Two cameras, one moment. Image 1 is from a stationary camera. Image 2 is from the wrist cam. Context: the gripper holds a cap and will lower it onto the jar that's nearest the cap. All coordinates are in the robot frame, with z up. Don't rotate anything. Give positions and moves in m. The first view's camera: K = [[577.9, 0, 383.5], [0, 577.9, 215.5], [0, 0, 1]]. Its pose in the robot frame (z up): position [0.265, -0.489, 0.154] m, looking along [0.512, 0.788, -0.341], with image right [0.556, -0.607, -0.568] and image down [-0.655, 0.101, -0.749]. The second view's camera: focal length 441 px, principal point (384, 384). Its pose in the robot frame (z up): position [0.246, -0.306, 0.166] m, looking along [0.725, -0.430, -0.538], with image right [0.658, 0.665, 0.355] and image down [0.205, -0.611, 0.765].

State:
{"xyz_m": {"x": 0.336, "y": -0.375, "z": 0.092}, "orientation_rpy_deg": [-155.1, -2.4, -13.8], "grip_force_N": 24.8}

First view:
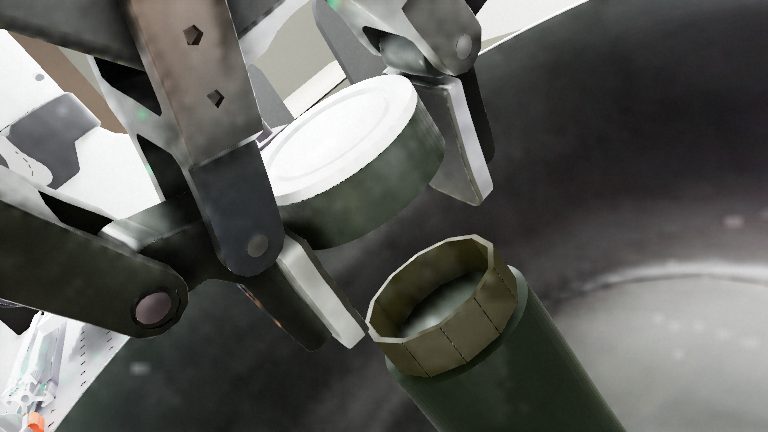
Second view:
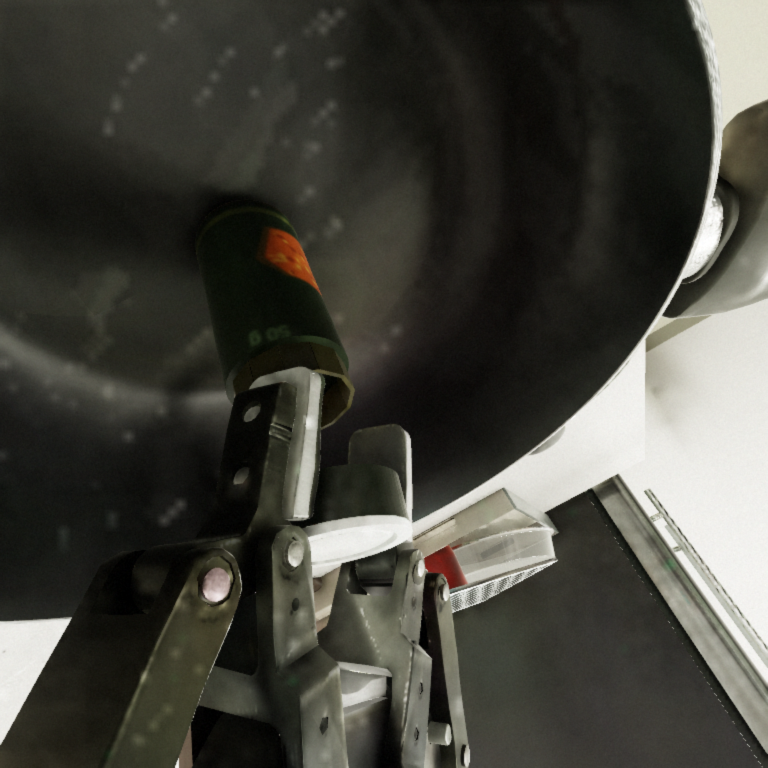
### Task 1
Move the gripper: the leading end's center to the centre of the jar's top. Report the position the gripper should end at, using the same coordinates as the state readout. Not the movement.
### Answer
{"x": 0.334, "y": -0.374, "z": 0.063}

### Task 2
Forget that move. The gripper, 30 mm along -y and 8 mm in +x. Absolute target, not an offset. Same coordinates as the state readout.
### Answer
{"x": 0.344, "y": -0.405, "z": 0.092}
